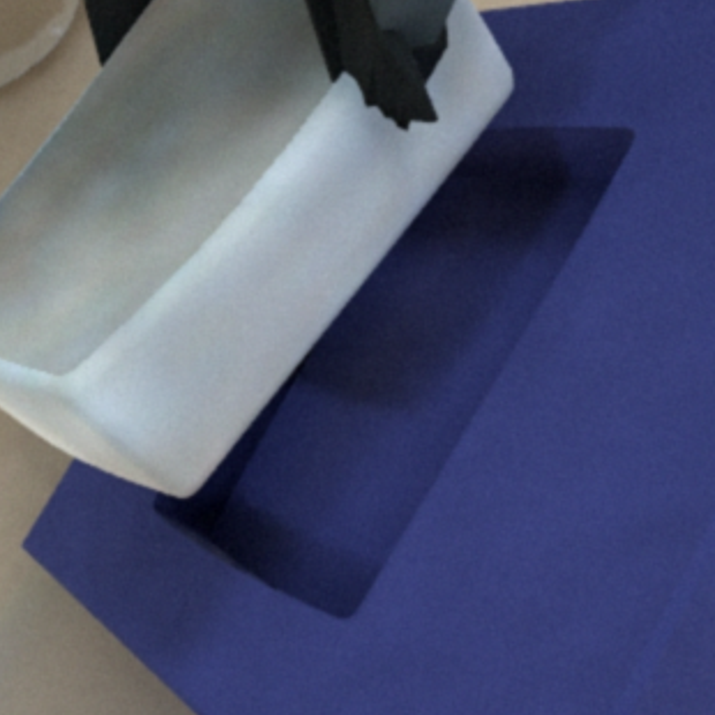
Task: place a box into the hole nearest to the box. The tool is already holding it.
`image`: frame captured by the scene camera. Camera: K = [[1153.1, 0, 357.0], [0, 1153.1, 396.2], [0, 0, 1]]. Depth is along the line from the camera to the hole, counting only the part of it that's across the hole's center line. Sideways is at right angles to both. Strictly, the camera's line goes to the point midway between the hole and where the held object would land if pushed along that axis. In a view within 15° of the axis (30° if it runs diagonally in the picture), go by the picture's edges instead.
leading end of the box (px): (249, 269)
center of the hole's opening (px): (362, 340)
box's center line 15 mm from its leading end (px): (169, 185)
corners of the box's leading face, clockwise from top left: (289, 94), (525, 83), (190, 526), (18, 424)
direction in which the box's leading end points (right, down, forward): [0.58, 0.60, 0.55]
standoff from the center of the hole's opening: 15.1 mm
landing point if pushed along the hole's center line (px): (332, 330)
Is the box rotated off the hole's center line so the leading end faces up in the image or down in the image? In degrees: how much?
9 degrees down
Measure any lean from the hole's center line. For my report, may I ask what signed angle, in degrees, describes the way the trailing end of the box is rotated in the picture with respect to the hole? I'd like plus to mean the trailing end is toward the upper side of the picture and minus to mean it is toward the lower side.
+9°
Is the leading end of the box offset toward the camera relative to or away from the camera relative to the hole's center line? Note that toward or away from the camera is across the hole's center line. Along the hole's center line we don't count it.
away
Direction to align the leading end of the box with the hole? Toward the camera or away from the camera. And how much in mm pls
7.4 mm toward
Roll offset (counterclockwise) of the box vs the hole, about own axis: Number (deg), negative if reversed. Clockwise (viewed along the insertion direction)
1
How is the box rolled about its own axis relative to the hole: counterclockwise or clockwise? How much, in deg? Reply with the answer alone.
1 degree counterclockwise
